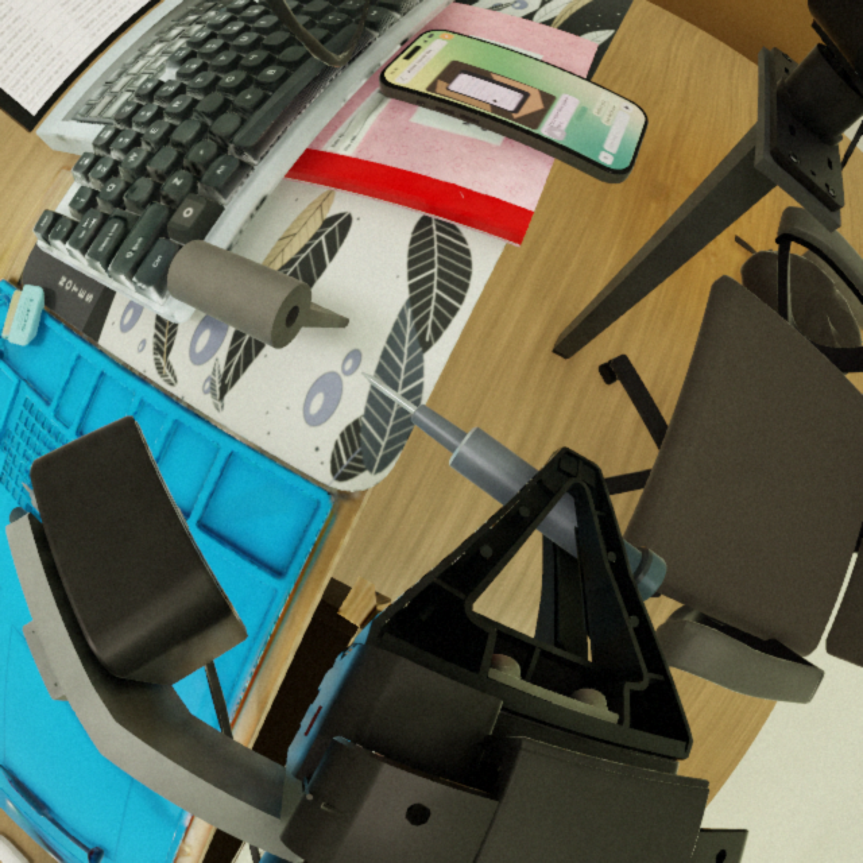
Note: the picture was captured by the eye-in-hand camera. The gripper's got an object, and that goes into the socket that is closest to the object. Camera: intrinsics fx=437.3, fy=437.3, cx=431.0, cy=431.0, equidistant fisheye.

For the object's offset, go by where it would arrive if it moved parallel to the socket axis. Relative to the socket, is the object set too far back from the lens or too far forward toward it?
Too far forward toward the lens, 4 mm.

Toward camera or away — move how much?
4 mm away from the camera.

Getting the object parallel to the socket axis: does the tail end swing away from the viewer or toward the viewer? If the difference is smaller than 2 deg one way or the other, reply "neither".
Away

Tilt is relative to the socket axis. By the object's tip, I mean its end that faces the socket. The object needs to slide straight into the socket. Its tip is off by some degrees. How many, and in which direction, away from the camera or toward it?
7 degrees, away from the camera.

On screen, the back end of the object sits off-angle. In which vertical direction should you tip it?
Up

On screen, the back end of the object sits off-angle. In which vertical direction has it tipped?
Down
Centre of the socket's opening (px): (292, 316)
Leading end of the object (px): (362, 372)
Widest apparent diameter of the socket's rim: 24 px
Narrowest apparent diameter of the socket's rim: 10 px
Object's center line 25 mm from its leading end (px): (429, 421)
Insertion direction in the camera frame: [-0.89, -0.45, 0.03]
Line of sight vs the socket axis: 65 deg
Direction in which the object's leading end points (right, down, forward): [-0.80, -0.58, 0.13]
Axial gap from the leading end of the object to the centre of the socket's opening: 0.030 m
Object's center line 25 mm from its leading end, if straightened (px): (437, 410)
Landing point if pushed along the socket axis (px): (278, 331)
